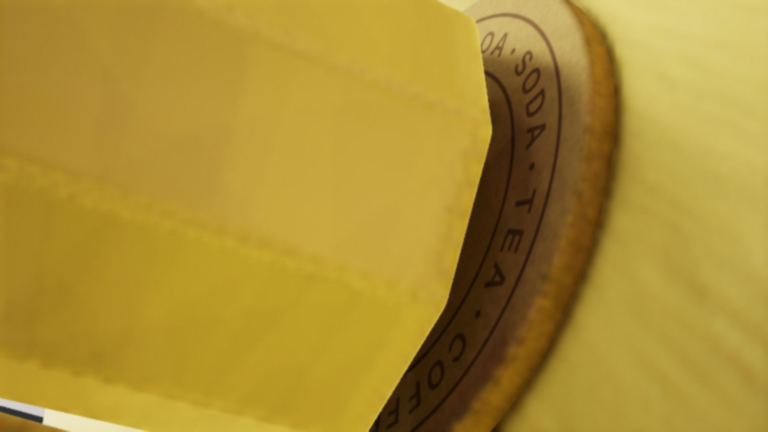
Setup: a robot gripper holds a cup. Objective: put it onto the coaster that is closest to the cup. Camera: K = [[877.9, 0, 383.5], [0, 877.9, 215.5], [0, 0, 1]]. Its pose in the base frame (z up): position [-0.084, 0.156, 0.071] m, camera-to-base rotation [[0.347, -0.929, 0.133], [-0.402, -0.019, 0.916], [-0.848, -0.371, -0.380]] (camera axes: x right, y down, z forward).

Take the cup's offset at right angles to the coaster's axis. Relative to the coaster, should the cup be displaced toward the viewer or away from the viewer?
Away from the viewer
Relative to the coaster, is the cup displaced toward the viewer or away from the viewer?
Toward the viewer
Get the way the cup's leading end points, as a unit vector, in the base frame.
[0.06, -0.04, -1.00]
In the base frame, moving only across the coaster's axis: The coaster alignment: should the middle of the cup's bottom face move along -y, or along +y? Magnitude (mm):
+y, 5.1 mm
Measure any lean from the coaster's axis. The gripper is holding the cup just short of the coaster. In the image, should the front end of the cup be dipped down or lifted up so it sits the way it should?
down
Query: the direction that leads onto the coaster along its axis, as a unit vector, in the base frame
[0.00, 0.00, -1.00]
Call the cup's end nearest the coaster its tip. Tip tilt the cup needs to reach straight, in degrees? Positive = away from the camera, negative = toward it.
+2°
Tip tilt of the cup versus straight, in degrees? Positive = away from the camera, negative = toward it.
-2°
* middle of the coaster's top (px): [405, 227]
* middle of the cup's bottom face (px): [368, 231]
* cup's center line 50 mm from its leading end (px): [79, 130]
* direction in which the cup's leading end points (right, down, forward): [0.88, 0.32, 0.35]
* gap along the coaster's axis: 8.7 mm
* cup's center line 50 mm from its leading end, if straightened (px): [87, 111]
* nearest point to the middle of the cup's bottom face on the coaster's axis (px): [365, 209]
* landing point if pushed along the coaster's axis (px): [410, 249]
